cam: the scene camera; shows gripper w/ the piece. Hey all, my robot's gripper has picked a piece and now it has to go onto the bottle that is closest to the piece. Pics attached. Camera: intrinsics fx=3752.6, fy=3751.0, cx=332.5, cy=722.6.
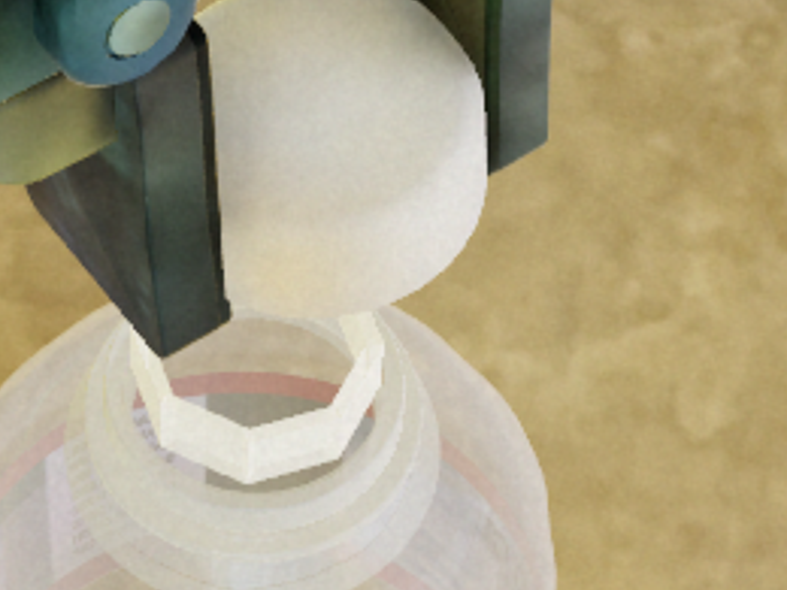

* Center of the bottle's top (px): (257, 334)
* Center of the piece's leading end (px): (316, 180)
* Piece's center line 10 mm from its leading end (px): (312, 105)
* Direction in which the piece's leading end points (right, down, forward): [0.03, 0.48, 0.88]
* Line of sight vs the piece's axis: 37°
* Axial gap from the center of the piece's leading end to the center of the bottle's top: 31.1 mm
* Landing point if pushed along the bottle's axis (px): (305, 378)
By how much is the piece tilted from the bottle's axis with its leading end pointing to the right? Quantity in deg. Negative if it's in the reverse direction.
4
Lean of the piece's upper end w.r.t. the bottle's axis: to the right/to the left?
Left
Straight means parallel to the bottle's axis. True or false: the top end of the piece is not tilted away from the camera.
False
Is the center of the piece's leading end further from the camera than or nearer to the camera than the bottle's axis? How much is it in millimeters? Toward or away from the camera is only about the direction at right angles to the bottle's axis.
Nearer, 4.4 mm
